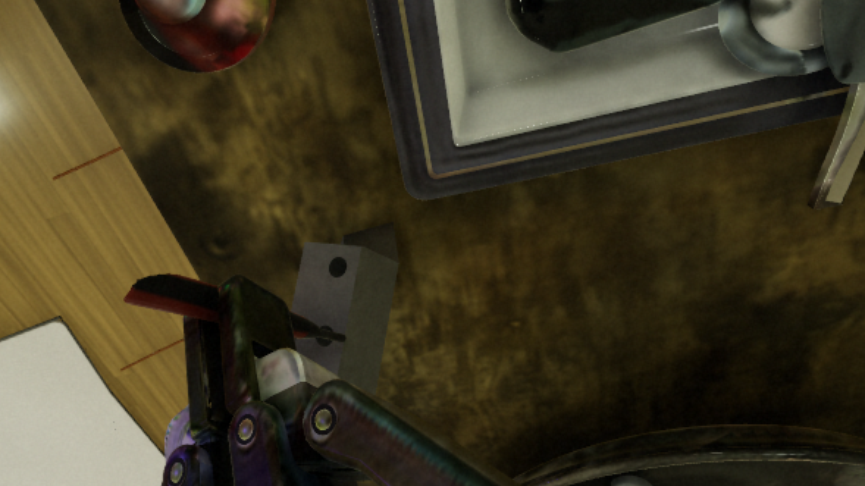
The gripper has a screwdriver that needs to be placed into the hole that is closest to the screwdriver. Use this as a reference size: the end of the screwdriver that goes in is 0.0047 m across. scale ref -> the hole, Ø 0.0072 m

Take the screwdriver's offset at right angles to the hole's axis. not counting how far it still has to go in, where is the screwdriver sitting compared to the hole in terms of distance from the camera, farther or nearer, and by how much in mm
nearer, 7.0 mm
